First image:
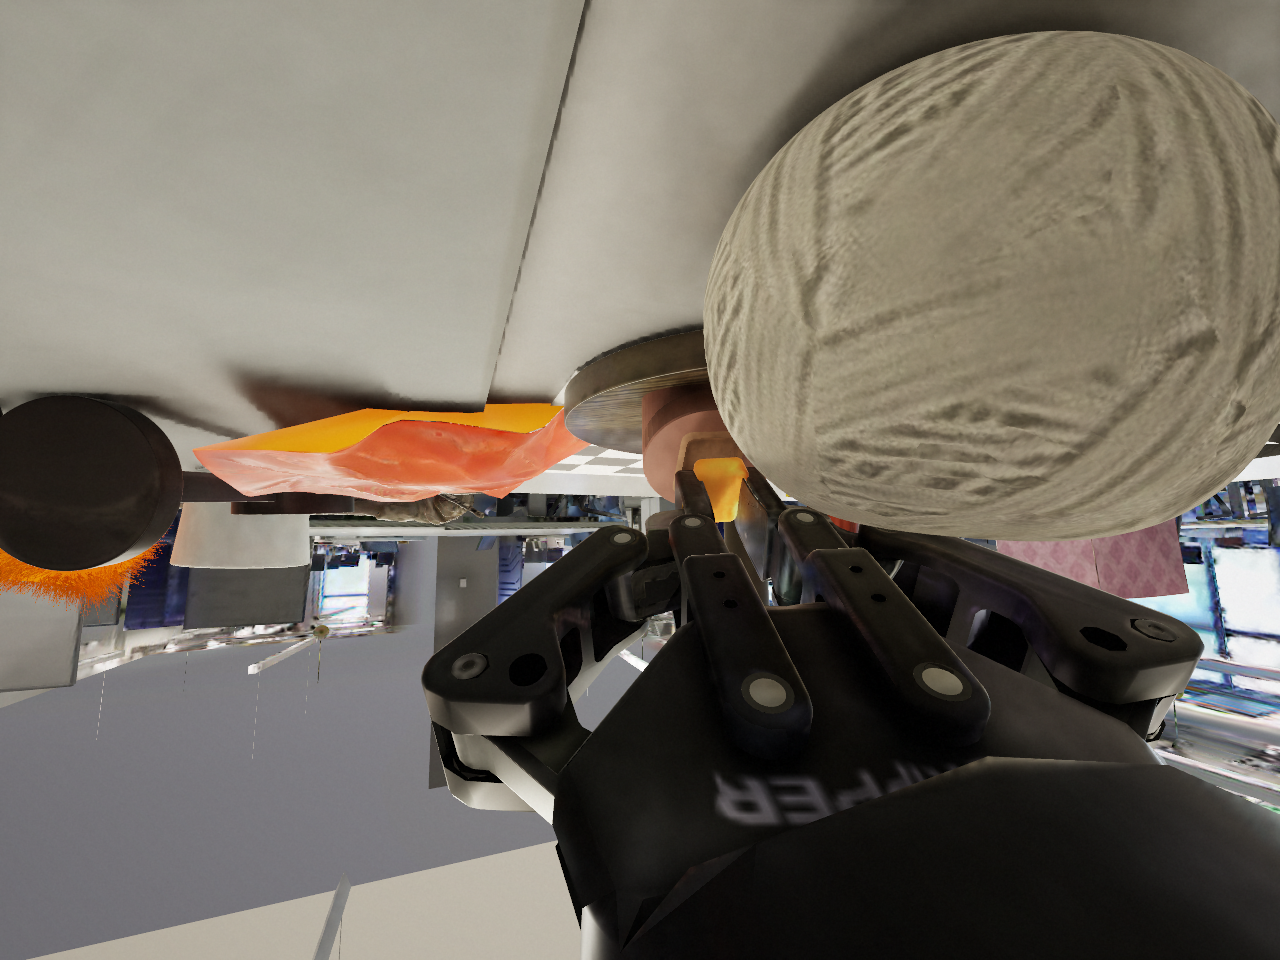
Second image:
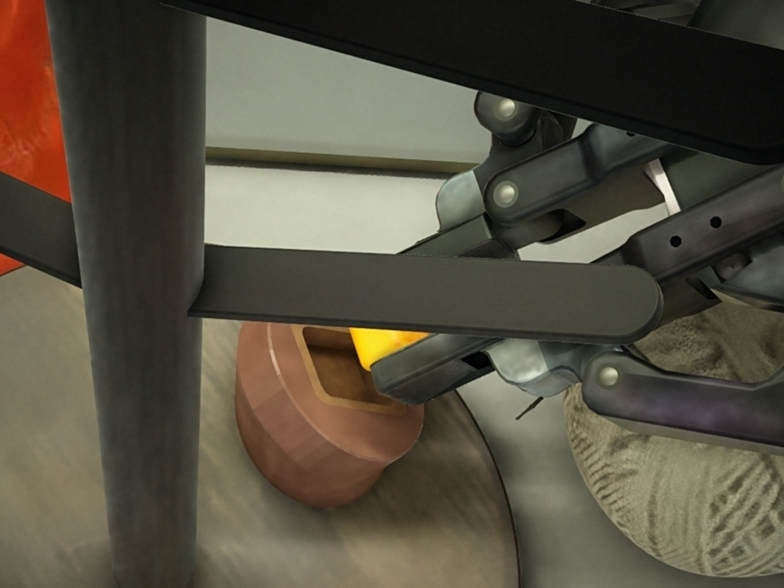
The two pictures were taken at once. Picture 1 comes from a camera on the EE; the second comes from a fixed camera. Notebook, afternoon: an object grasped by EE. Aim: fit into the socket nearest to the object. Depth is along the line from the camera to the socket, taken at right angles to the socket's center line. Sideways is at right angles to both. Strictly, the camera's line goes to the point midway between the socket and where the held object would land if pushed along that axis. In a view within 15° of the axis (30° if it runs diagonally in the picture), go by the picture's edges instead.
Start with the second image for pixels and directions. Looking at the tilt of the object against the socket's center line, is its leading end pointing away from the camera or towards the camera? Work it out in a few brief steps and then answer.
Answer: If it were straight, the object would be seen about 54° from end-on
It's seen about 59° from end-on
Its rear end leans 59 - 54 = 5° away from the camera, so its leading end points towards the camera
=> towards
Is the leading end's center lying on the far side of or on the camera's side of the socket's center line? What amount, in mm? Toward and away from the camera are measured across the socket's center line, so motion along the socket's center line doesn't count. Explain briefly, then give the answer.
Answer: The second image: leading end at [377, 350], socket at [349, 366]
The first image: leading end at [713, 480], socket at [708, 463]
Let g be the gap along the axis, d the offset away from the second image's camera, and s the offset downward in the second image
s ≈ 0.7 mm
In the second image it looks 7.5 mm out along the axis: 0.8 g + 0.6 d = 7.5
In the first image it looks 5.9 mm out along the axis: 0.67 g - 0.73 d - 0.14 s = 5.9
Solving: g = 9.2 mm, d = 0.2 mm
=> far side, 0.2 mm
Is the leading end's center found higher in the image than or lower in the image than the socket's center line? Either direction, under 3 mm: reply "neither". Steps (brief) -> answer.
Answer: Leading end at [377, 350], socket at [349, 366]
Gap along the axis ≈ 9.2 mm
Pushed straight in, it lands at [351, 368]
Its miss has a component of 2.9 px down in the image
Scale that way ≈ 4.34 px/mm
Offset = 2.9 / 4.34 = 0.7 mm
=> neither
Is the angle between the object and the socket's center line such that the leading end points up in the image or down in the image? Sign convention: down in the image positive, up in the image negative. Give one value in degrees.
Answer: -4
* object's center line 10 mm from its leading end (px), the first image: [718, 498]
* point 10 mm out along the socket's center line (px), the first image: [712, 482]
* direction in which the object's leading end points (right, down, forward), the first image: [-0.04, -0.60, 0.80]
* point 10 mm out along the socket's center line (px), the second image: [378, 346]
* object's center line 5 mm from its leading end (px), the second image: [394, 340]
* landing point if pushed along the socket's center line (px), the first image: [710, 462]
